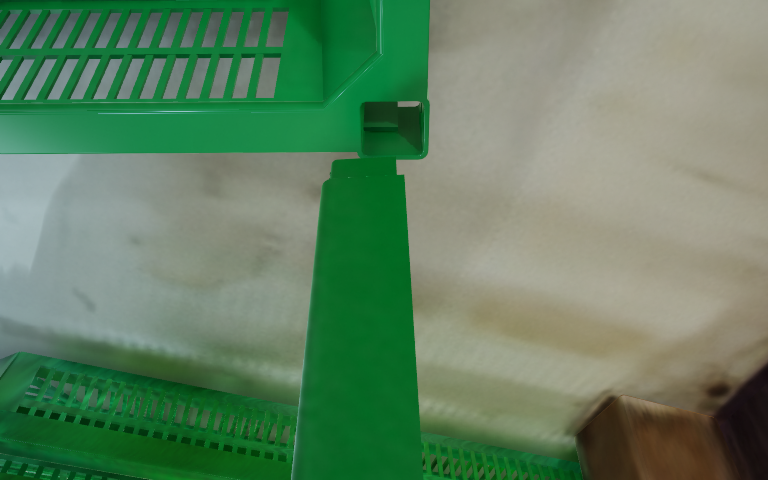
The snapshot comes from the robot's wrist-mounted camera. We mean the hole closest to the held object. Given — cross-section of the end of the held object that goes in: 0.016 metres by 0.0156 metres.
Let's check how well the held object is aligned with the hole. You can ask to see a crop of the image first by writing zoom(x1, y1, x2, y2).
zoom(170, 80, 490, 400)
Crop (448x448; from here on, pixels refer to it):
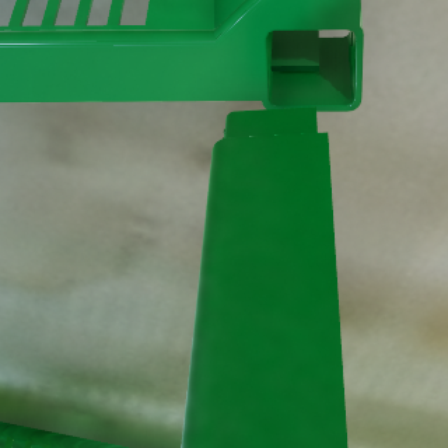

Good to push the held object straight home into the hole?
Not yet. Swing the held object's tail end 2.7° away from the viewer, pivoting on its leading end. Twist it 2.5° clockwise, as seen from its tail end. Shift the held object 6.4 mm to the right and 5.7 mm toward the viewer. Then push it straight in.

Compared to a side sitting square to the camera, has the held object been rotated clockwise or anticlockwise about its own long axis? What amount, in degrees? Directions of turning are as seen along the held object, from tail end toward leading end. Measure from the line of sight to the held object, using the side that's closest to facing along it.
anticlockwise, 4.9°

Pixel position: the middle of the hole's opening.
(311, 69)

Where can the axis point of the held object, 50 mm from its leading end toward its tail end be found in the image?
(270, 347)

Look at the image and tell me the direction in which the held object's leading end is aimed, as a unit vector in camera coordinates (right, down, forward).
[-0.01, -0.61, 0.80]

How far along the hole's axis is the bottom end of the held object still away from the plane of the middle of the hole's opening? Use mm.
16.7 mm

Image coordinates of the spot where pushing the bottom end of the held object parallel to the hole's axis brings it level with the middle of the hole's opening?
(276, 95)
